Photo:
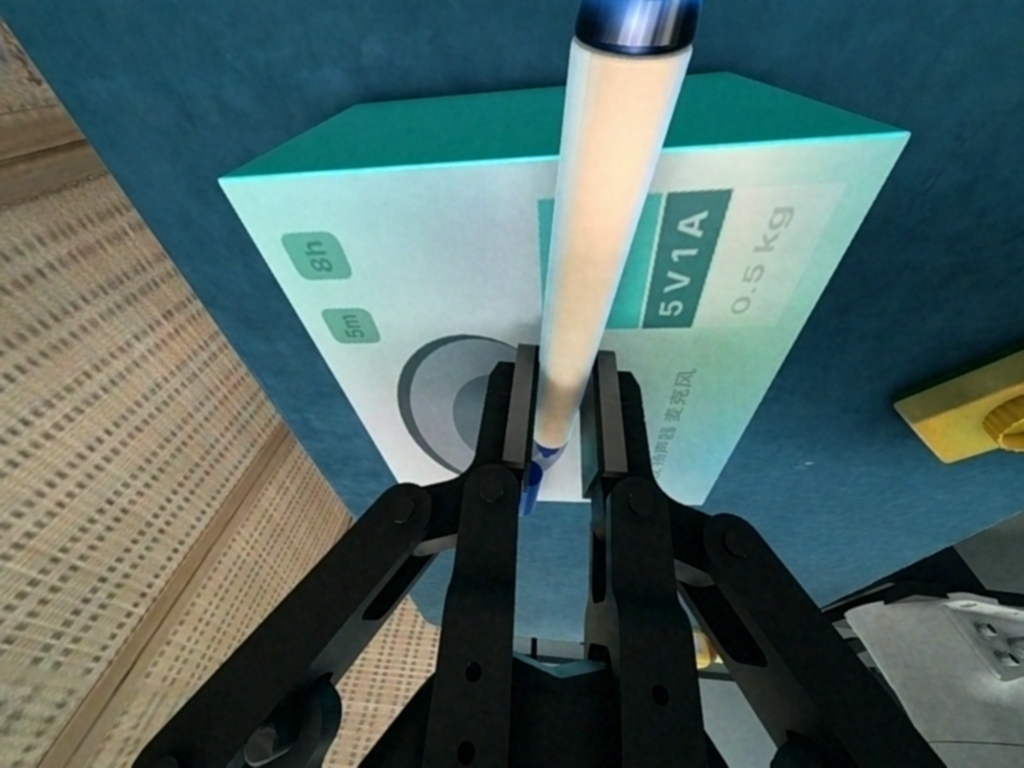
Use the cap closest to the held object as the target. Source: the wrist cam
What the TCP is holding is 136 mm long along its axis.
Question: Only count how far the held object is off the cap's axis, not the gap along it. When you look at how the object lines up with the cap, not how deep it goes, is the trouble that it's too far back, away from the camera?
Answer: Yes
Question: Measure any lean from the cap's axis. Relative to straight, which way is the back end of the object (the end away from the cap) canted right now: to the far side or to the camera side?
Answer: Camera side
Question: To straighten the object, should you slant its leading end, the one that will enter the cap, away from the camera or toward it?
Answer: toward
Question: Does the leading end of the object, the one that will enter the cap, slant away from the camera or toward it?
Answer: away
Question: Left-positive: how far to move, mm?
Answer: 6.6 mm
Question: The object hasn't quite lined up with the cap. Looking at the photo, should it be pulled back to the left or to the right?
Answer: It should be pulled back to the left.
